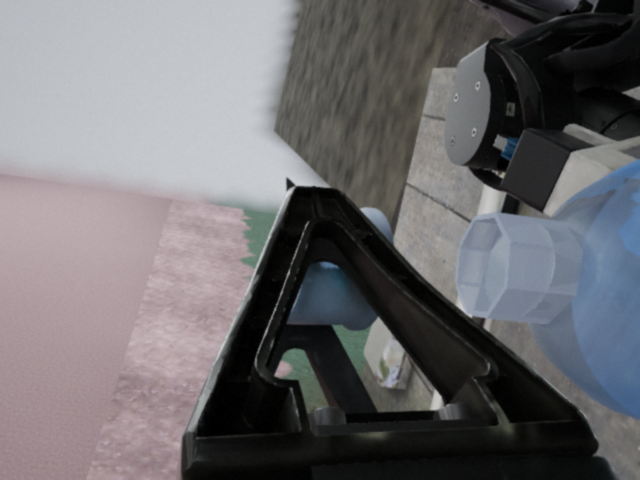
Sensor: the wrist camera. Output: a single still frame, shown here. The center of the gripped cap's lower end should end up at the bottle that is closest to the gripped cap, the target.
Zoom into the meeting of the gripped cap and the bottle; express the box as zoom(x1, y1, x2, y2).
zoom(260, 100, 580, 420)
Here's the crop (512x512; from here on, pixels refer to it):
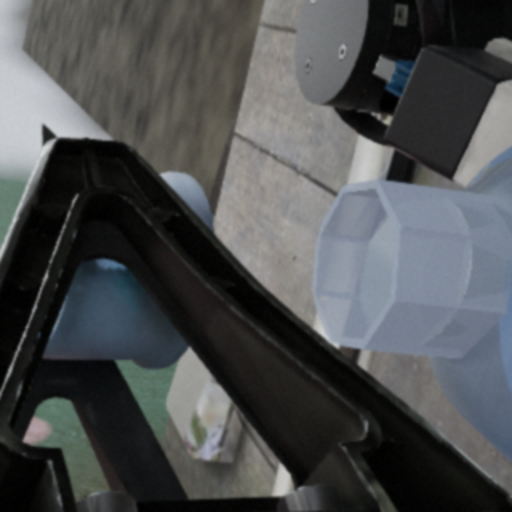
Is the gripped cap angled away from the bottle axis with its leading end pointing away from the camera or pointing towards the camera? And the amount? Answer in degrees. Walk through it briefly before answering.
If it were straight, the gripped cap would be seen about 72° from end-on
It's seen about 65° from end-on
Its rear end leans 72 - 65 = 7° towards the camera, so its leading end points away from the camera
Final answer: away, 7 degrees
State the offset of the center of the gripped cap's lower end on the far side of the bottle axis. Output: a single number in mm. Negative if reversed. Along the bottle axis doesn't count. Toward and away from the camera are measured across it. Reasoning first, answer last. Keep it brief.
Leading end at [164, 270], bottle at [352, 262]
Gap along the axis ≈ 27.3 mm
Pushed straight on, it lands at [313, 289]
Its miss has a component of 34.8 px away from the camera
Scale that way ≈ 2.89 px/mm
Offset = 34.8 / 2.89 = 12.0 mm
Final answer: 12.0
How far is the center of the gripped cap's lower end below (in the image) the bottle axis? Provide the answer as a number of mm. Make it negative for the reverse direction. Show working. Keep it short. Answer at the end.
Leading end at [164, 270], bottle at [352, 262]
Gap along the axis ≈ 27.3 mm
Pushed straight on, it lands at [313, 289]
Its miss has a component of 31.6 px down in the image
Scale that way ≈ 5.99 px/mm
Offset = 31.6 / 5.99 = 5.3 mm
Final answer: 5.3
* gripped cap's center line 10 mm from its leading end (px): [109, 263]
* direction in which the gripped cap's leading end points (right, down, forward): [0.93, 0.13, 0.36]
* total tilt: 8 degrees
